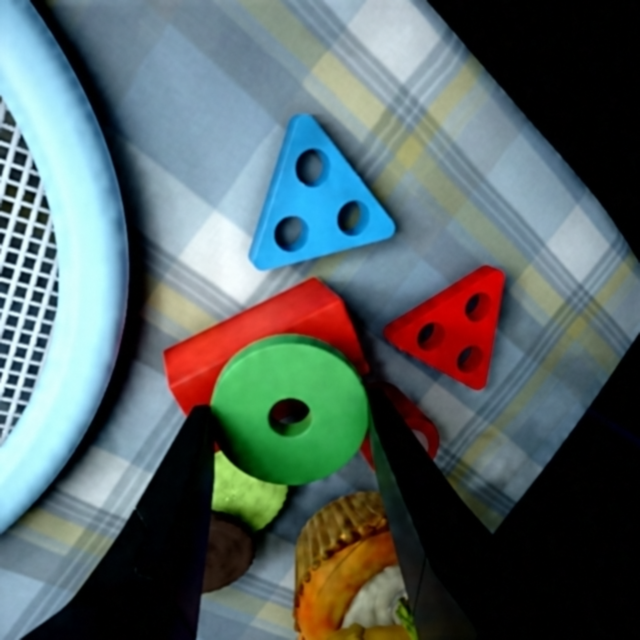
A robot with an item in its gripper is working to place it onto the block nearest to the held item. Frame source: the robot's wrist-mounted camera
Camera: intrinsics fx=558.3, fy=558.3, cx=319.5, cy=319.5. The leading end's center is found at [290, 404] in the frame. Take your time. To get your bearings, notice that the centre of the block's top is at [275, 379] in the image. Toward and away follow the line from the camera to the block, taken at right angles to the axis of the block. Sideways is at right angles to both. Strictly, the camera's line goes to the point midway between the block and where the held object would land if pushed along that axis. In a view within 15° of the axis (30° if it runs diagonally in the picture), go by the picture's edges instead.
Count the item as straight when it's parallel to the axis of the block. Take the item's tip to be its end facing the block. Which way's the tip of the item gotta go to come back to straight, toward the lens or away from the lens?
Toward
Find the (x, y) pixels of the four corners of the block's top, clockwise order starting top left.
[166, 386], [342, 297], [372, 373], [209, 459]
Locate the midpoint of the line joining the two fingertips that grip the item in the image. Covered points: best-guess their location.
[283, 407]
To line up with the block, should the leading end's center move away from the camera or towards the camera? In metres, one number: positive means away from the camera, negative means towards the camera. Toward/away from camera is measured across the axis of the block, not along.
-0.0004
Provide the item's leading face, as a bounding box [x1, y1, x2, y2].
[213, 333, 365, 470]
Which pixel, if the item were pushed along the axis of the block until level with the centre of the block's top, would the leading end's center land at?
[276, 380]
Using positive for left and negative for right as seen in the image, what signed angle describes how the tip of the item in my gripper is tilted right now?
-13.1°
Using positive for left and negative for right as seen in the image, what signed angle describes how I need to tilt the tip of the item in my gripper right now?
13.1°
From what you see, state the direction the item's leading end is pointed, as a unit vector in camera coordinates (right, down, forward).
[-0.05, -0.32, 0.95]
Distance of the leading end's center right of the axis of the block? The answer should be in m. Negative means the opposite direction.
0.0000
